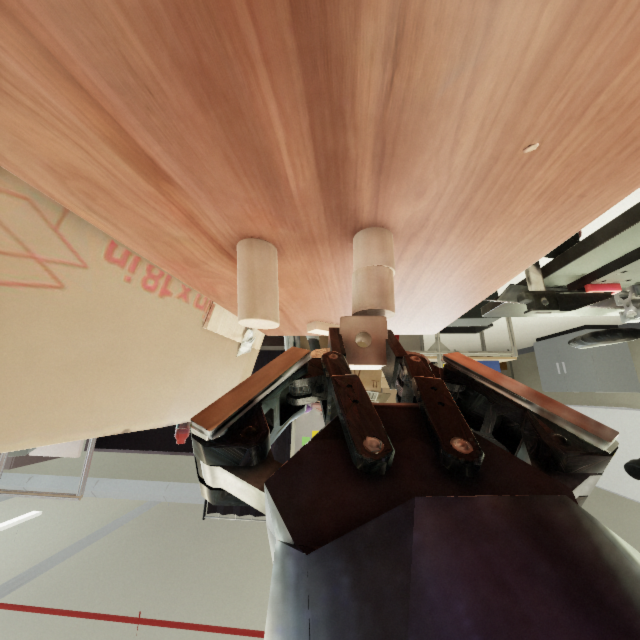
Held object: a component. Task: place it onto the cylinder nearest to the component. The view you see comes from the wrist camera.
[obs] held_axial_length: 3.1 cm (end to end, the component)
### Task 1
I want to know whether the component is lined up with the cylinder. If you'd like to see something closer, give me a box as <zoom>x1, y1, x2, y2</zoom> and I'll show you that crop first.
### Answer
<zoom>300, 270, 430, 400</zoom>
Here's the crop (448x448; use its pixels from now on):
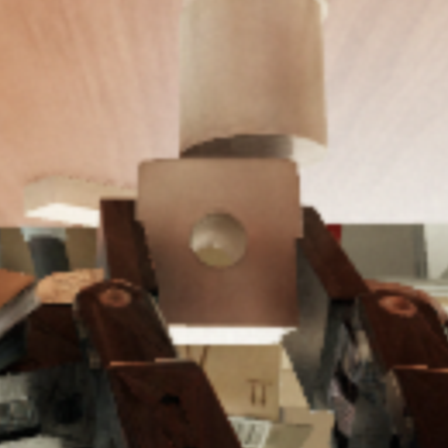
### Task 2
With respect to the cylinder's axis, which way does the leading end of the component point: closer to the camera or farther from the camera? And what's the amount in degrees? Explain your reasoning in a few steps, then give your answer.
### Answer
If it were straight, the component would be seen about 75° from end-on
It's seen about 74° from end-on
Its rear end leans 75 - 74 = 1° closer to the camera, so its leading end points farther from the camera
Final answer: 1 degree farther
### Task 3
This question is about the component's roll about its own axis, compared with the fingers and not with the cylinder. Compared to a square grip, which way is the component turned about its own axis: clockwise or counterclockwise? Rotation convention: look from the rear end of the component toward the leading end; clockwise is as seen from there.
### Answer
counterclockwise
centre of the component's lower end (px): (212, 179)
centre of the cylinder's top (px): (252, 157)
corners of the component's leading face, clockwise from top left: (136, 157), (299, 156), (278, 198), (139, 198)
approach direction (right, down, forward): [0.02, -0.96, 0.27]
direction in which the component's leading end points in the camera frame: [0.03, -0.96, 0.28]
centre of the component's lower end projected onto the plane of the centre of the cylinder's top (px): (211, 159)
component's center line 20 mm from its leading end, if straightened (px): (214, 281)
